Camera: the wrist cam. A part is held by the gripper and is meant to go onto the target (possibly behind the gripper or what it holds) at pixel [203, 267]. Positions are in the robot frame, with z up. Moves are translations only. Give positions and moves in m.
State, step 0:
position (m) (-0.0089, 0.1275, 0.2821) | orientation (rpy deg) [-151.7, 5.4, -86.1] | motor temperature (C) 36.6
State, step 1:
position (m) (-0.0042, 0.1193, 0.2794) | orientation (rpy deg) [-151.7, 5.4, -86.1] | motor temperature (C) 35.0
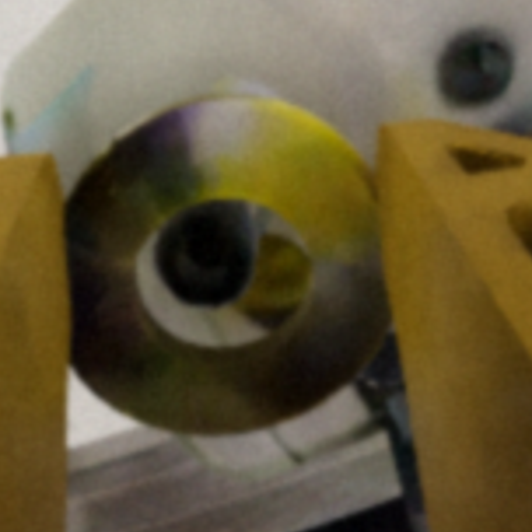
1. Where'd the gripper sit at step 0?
(-0.0089, 0.1275, 0.2821)
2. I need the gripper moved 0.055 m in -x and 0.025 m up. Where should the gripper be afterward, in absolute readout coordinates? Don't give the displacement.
(-0.0592, 0.1193, 0.3044)
